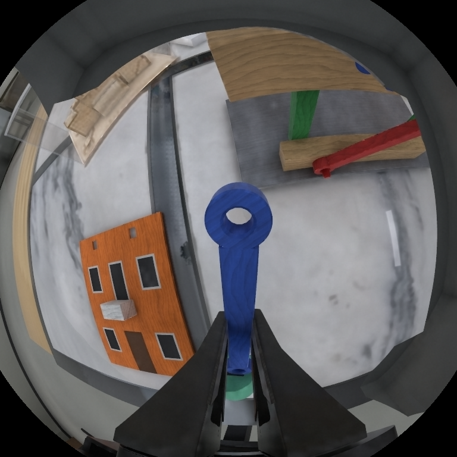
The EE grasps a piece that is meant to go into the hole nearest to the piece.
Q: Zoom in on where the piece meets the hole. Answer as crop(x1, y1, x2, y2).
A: crop(190, 310, 290, 410)
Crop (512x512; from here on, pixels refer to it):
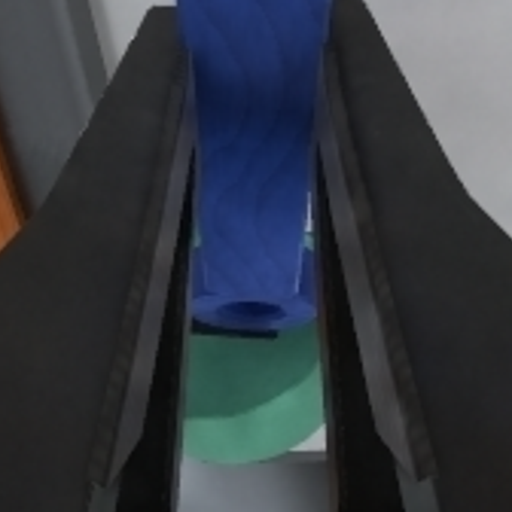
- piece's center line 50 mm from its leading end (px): (253, 188)
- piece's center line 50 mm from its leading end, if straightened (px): (207, 168)
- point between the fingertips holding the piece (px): (254, 32)
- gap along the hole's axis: 3 mm

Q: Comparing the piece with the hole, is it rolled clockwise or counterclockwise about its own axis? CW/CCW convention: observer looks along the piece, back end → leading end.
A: counterclockwise

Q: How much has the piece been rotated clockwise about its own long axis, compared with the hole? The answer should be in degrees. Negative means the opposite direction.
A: -5

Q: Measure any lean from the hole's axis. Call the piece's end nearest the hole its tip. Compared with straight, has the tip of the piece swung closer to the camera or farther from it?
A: farther
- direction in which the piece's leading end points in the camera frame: [0.04, 0.89, 0.46]

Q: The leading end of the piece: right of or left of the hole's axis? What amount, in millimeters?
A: right, 7 mm

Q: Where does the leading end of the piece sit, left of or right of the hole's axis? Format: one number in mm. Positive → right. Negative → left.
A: 7
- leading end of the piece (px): (252, 305)
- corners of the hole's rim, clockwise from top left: (152, 274), (277, 283), (269, 336), (140, 325)

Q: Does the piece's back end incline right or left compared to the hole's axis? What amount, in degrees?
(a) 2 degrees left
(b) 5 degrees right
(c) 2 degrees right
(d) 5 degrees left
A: b

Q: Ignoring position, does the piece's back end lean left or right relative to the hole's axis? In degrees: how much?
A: right, 5 degrees
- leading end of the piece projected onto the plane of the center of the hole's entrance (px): (254, 312)

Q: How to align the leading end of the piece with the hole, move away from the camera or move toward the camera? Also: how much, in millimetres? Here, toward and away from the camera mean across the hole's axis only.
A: away, 4 mm

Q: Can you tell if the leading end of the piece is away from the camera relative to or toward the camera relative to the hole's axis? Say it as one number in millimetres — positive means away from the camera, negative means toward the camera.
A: -4
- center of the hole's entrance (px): (208, 305)
